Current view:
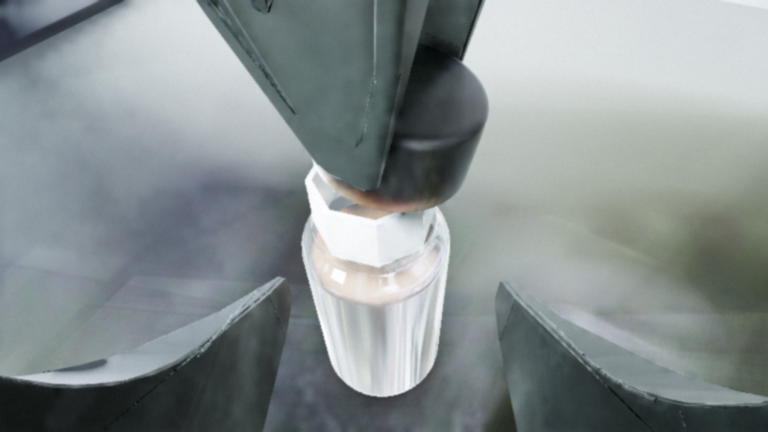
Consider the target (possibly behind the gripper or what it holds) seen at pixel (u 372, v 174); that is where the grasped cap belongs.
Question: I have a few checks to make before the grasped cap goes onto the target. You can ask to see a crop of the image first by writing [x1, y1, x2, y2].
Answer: [230, 0, 550, 320]
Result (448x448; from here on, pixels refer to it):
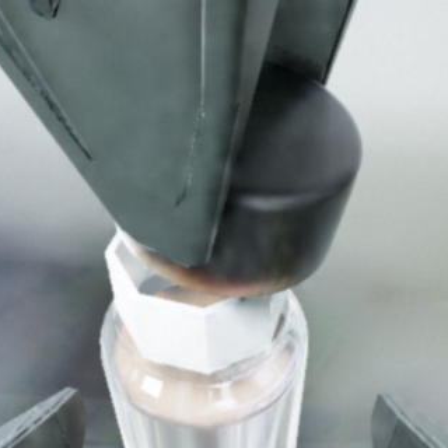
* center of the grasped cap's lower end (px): x=223, y=214
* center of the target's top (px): x=199, y=244
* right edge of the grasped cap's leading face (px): x=330, y=224
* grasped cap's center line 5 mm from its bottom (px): x=228, y=191
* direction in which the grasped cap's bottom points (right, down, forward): [-0.15, 0.64, 0.75]
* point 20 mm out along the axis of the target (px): x=193, y=145
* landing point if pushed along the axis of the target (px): x=224, y=234
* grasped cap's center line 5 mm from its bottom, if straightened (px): x=223, y=191

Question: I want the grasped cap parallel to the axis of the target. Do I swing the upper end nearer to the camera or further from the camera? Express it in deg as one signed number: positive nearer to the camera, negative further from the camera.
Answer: -1

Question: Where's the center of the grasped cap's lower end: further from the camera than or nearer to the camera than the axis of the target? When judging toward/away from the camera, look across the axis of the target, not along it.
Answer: further

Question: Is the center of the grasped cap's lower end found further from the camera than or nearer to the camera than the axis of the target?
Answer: further
